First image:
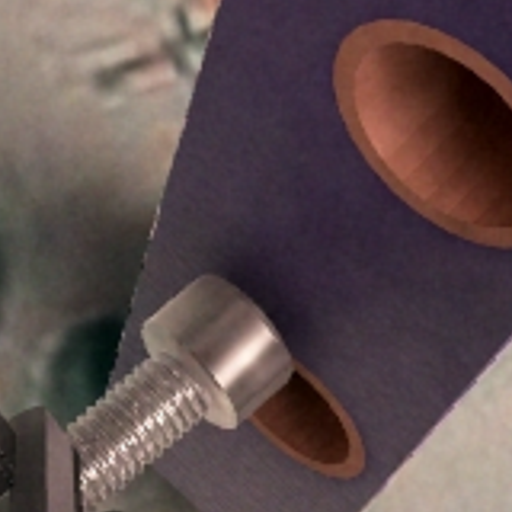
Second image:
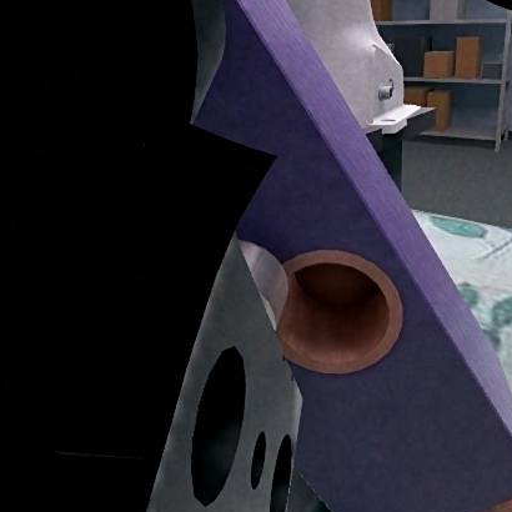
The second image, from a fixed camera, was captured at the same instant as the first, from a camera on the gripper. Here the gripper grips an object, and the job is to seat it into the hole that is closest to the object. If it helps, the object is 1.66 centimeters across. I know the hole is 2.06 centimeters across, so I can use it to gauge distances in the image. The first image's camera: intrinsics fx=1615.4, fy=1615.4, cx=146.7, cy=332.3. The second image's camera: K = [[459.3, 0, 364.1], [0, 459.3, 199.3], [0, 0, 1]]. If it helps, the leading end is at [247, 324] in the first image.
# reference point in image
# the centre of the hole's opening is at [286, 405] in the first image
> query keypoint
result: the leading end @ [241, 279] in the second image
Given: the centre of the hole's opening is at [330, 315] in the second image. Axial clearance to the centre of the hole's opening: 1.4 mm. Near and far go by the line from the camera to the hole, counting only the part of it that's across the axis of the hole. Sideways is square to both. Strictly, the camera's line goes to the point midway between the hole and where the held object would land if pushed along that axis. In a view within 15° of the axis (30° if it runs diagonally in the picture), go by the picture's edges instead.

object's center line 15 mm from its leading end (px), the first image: [157, 402]
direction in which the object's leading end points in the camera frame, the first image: [0.74, -0.62, 0.27]
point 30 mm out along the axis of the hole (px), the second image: [301, 462]
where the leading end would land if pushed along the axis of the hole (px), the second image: [243, 275]
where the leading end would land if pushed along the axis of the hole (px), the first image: [255, 317]
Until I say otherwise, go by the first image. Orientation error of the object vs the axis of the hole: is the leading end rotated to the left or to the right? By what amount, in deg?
right, 4°
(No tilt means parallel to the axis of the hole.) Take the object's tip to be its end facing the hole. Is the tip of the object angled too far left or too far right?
Too far right
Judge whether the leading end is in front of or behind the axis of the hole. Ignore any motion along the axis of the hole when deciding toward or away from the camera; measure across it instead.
in front
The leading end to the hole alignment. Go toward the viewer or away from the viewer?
away
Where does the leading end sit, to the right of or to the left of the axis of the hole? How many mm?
left, 10.6 mm
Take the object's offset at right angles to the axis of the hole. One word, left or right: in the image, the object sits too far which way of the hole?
left
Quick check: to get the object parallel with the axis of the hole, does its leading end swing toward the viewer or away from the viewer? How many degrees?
away, 6°
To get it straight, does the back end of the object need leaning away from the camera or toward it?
Toward the camera
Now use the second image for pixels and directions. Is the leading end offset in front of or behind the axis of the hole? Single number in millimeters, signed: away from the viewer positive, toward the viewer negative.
-1.6
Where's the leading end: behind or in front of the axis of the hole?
in front
